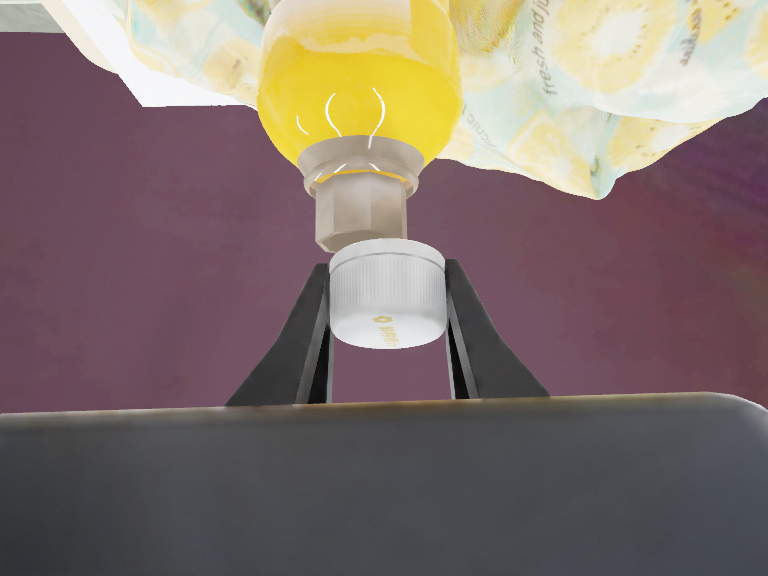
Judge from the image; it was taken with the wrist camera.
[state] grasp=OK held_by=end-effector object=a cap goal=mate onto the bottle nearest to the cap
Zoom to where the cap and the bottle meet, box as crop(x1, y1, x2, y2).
crop(300, 170, 550, 420)
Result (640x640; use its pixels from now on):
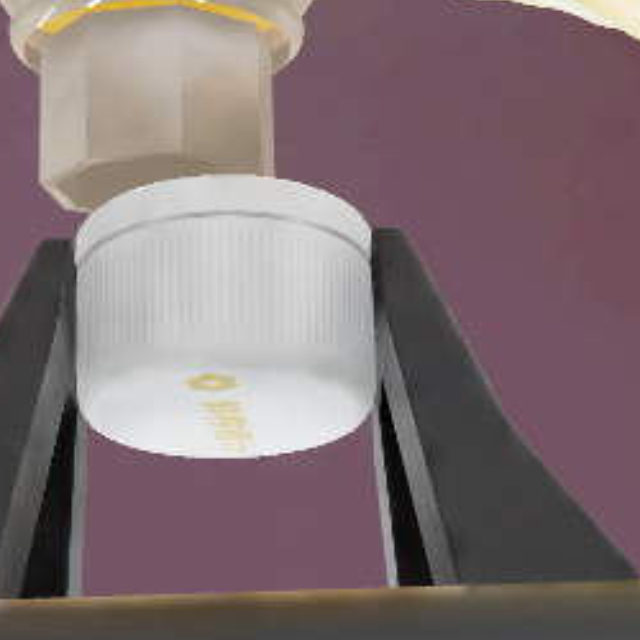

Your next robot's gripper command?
Swing the cap's back end 11 deg to the far side, pivoting on its leading end. Move the cap 6.9 mm left and 3.6 mm to the far side. Then guide it straight on.
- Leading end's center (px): [224, 244]
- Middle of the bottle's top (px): [159, 188]
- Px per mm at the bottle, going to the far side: 2.7
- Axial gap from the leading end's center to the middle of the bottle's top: 7.3 mm
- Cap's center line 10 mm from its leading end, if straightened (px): [226, 336]
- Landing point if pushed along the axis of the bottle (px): [222, 178]
